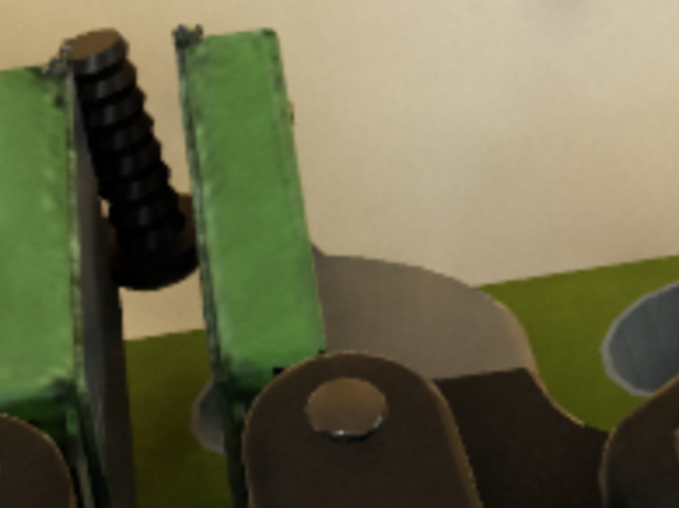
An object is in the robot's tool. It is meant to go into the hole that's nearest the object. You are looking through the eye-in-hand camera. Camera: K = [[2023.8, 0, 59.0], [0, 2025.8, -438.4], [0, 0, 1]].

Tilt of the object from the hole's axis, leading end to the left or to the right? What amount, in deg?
Left, 4°
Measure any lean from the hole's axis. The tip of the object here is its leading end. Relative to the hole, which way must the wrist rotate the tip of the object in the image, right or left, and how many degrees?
Right, 4 degrees
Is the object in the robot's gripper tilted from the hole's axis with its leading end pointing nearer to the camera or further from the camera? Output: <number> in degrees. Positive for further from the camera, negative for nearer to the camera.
0
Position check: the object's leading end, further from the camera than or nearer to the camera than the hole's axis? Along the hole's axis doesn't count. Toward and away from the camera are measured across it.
Further
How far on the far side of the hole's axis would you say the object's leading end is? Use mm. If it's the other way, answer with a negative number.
3
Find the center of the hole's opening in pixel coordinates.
(273, 394)
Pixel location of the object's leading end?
(164, 270)
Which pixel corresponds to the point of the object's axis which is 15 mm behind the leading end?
(106, 96)
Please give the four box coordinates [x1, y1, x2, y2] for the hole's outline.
[197, 340, 349, 450]
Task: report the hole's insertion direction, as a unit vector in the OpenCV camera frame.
[0.38, 0.91, 0.16]
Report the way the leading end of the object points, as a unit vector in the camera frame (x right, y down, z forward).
[0.31, 0.94, 0.14]
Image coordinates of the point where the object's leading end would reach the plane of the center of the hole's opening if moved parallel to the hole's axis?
(217, 396)
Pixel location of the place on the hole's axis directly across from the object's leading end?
(219, 266)
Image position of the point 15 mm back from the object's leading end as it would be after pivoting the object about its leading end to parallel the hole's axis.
(92, 102)
